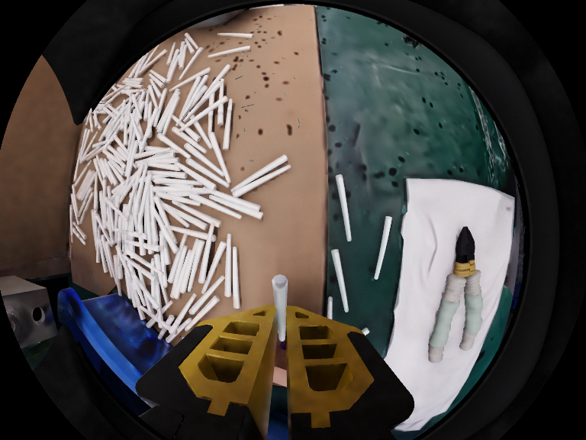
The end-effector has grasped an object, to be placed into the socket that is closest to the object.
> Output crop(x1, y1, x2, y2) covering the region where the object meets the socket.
crop(230, 280, 330, 380)
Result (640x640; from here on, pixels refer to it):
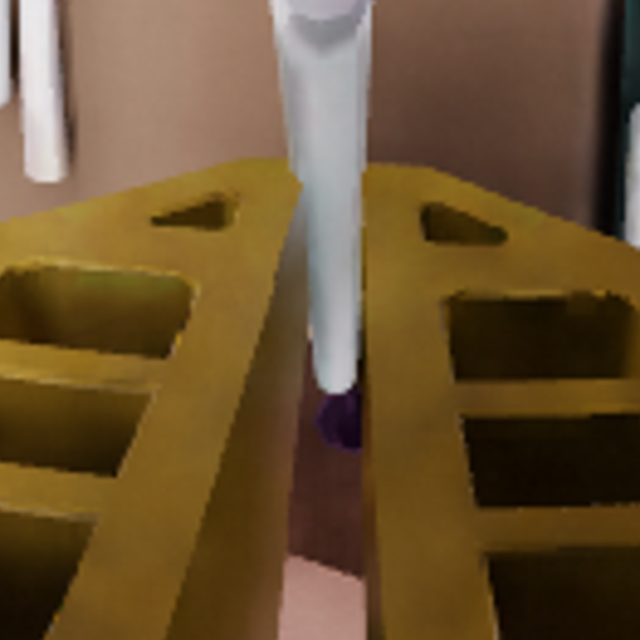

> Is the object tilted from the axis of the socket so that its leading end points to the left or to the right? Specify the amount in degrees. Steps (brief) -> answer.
Leading end at (336, 380)
30 mm back along its center line: (329, 196)
If it were straight, that would be at (287, 193)
The difference has a component of 39.5 px to the right
At about 14.29 px/mm, that's 39.5 / 14.29 = 2.8 mm
Its tail end leans asin(2.8 / 30) = 5° that way, so its leading end points to the left
Final answer: left, 5°

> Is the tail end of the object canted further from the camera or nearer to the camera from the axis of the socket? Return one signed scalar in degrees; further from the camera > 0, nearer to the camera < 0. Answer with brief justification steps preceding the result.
If it were straight, the object would be seen about 27° from end-on
It's seen about 26° from end-on
Its tail end leans 27 - 26 = 1° nearer to the camera, so its leading end points further from the camera
Final answer: -1

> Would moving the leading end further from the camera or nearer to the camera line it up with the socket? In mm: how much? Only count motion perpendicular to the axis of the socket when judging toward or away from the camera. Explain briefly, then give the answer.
Leading end at (336, 380), socket at (352, 419)
Gap along the axis ≈ 9.3 mm
Pushed straight in, it lands at (348, 422)
Its miss has a component of 2.0 px nearer to the camera
Scale that way ≈ 9.37 px/mm
Offset = 2.0 / 9.37 = 0.2 mm
Final answer: further, 0.2 mm
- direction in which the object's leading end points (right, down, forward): [-0.02, 0.85, 0.52]
